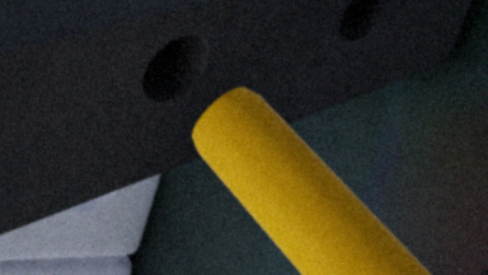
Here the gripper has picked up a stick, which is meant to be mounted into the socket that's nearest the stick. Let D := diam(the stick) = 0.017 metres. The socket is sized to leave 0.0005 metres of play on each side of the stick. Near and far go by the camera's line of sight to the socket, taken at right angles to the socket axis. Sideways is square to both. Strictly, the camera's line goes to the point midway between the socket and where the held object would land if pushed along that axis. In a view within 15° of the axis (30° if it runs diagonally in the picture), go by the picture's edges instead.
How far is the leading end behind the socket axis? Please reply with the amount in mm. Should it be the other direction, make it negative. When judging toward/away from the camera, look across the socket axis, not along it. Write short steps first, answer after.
Leading end at (220, 114), socket at (176, 69)
Gap along the axis ≈ 17.8 mm
Pushed straight in, it lands at (173, 63)
Its miss has a component of 6.4 px toward the viewer
Scale that way ≈ 2.69 px/mm
Offset = 6.4 / 2.69 = 2.4 mm
Final answer: -2.4

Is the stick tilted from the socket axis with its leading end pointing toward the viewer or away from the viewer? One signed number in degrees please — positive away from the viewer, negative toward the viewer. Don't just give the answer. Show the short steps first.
If it were straight, the stick would be seen about 58° from end-on
It's seen about 70° from end-on
Its tail end leans 70 - 58 = 12° away from the viewer, so its leading end points toward the viewer
Final answer: -12

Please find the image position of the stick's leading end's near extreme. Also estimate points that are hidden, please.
(210, 103)

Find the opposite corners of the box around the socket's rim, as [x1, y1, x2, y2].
[142, 35, 209, 101]

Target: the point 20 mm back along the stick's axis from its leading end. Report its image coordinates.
(287, 188)

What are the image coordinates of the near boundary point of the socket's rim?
(159, 50)

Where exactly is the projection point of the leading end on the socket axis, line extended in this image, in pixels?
(223, 119)
